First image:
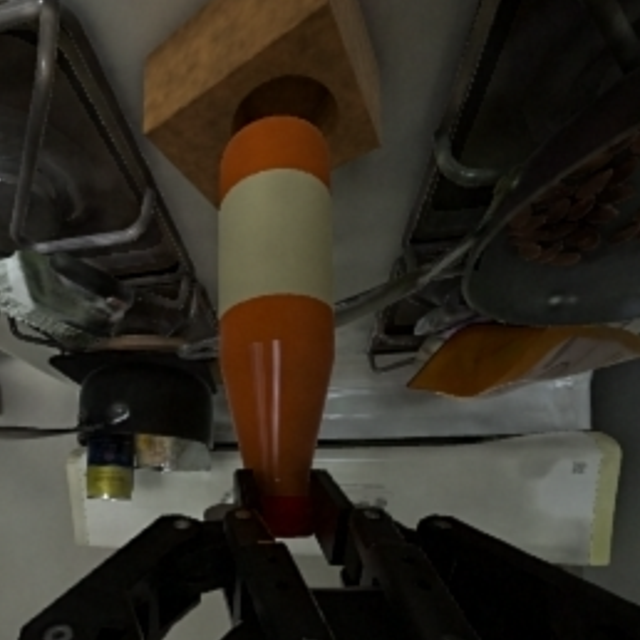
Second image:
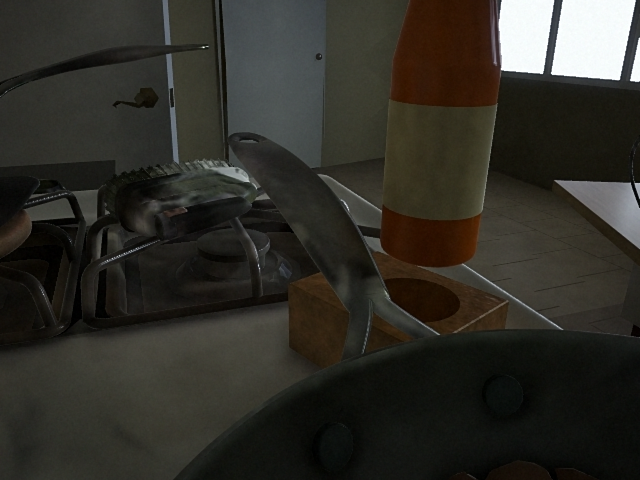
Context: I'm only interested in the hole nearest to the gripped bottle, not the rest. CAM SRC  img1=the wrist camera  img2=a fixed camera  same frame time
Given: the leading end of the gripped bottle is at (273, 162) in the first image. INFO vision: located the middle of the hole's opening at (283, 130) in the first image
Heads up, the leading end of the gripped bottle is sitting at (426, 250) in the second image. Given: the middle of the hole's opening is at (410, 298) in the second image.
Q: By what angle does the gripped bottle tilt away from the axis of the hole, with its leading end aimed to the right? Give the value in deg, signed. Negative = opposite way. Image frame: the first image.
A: -1
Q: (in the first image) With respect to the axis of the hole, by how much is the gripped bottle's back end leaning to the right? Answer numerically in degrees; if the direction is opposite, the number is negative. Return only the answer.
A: +1
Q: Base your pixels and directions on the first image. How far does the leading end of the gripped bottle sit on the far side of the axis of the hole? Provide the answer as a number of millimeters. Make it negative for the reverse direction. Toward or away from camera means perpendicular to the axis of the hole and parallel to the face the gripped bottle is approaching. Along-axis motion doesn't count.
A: -9.3
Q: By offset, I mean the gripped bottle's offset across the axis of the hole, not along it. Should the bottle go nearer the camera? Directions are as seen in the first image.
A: No
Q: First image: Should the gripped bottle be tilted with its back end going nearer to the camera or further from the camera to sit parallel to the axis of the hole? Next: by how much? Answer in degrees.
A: 1° further
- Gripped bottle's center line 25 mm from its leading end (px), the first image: (274, 214)
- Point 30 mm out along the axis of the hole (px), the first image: (283, 190)
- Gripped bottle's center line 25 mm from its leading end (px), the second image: (431, 204)
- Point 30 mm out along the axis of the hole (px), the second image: (414, 244)
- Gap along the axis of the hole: 23.7 mm
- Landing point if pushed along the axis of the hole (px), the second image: (423, 292)
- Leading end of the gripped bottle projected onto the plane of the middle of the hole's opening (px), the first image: (273, 113)
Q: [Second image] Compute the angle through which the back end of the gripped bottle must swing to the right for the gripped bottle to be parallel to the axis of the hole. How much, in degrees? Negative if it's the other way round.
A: -1
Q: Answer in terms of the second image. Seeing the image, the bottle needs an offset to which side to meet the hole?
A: The left
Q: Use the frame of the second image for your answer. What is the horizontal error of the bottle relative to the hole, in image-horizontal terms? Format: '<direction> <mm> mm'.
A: right 6.2 mm
